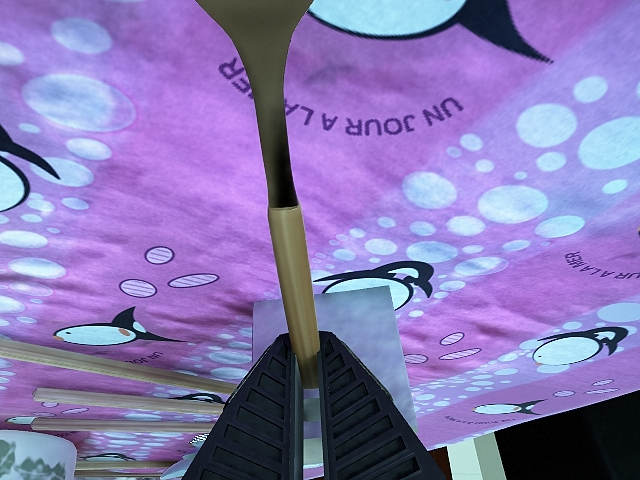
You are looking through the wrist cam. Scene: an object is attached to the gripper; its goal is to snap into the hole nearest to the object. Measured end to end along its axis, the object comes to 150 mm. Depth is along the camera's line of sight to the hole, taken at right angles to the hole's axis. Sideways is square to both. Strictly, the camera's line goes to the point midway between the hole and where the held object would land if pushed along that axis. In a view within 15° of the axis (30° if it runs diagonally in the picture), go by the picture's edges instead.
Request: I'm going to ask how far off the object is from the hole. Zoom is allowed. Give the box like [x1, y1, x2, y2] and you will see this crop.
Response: [250, 330, 360, 440]
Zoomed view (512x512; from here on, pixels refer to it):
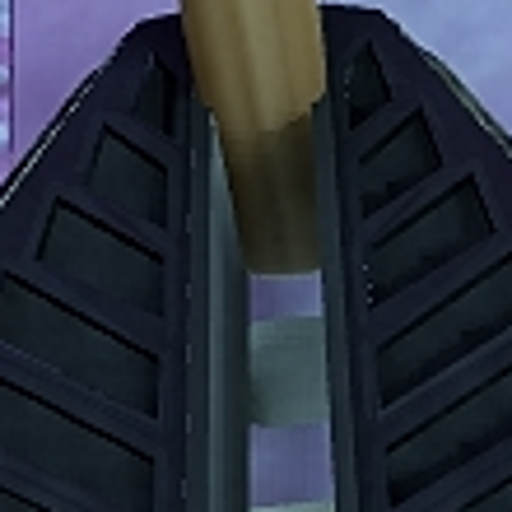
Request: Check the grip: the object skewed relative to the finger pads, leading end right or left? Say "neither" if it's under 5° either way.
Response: neither
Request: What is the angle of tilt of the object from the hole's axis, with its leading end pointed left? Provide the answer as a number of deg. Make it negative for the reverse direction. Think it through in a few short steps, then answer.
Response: Leading end at x=289, y=251
30 mm back along its center line: x=255, y=32
If it were straight, that would be at x=207, y=68
The difference has a component of 59.5 px right
At about 18.7 px/mm, that's 59.5 / 18.7 = 3.2 mm
Its back end leans asin(3.2 / 30) = 6° that way, so its leading end points left
=> +6
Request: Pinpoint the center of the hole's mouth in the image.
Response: x=290, y=370
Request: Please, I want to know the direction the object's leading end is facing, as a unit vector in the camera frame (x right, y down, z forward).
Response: [0.05, 0.65, 0.76]
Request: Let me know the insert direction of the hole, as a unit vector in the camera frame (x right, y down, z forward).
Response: [0.13, 0.59, 0.79]
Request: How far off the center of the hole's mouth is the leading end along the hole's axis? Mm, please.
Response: 25.6 mm
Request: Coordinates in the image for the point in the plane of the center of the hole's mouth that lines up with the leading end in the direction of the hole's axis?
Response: x=338, y=362
